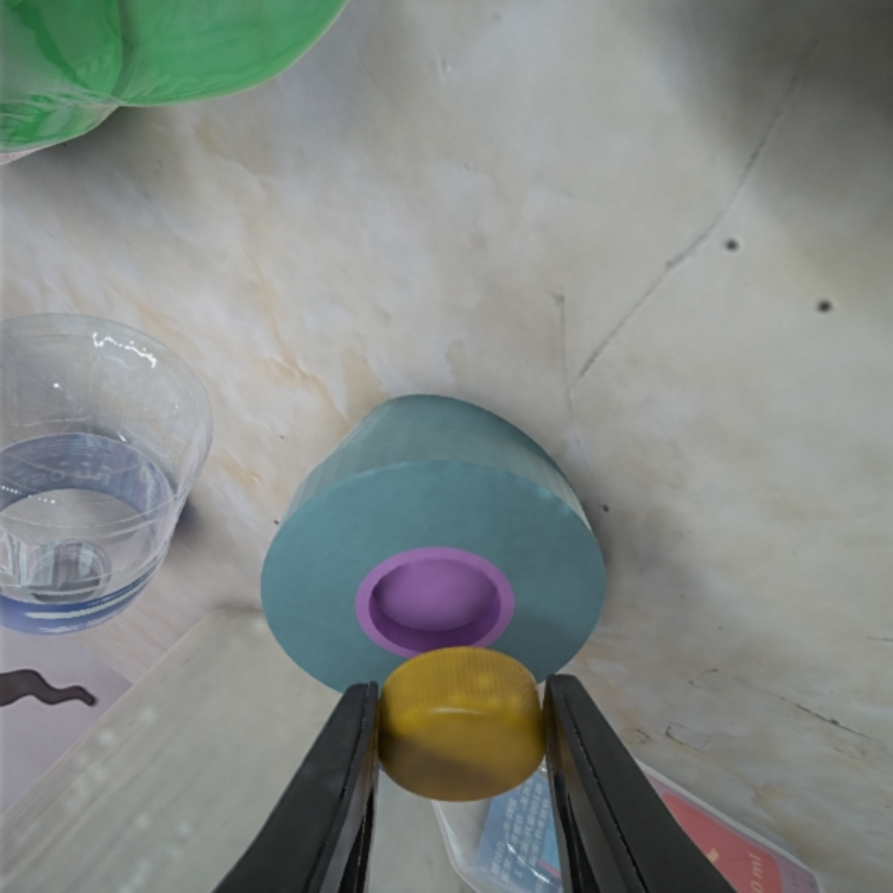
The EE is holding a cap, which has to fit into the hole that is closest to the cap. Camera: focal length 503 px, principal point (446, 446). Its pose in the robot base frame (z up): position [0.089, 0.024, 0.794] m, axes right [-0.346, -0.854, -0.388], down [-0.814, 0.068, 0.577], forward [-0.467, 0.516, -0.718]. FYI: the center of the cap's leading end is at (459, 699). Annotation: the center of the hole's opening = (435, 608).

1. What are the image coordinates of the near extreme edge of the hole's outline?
(432, 558)
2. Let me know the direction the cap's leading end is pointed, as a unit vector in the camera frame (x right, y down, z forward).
[-0.03, -0.48, 0.87]
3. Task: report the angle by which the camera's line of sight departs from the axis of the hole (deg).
47 degrees
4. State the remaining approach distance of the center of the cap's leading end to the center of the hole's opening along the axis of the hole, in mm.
24.5 mm
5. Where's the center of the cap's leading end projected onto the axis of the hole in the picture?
(436, 707)
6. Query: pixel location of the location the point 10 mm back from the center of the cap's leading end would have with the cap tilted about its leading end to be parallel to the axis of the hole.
(462, 753)
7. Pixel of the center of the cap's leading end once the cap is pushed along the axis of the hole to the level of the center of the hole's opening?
(454, 601)
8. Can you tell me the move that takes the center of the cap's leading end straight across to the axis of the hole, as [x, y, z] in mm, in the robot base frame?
[-0.5, 4.4, 2.1]
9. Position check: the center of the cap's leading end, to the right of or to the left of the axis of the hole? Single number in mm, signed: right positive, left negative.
+4.4
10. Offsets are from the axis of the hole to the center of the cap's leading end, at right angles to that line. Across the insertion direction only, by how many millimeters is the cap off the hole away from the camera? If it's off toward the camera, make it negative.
-2.1 mm
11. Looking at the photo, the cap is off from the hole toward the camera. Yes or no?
Yes
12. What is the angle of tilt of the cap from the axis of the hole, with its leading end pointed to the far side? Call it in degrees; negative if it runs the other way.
0
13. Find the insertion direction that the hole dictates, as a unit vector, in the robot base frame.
[0.00, 0.44, -0.90]
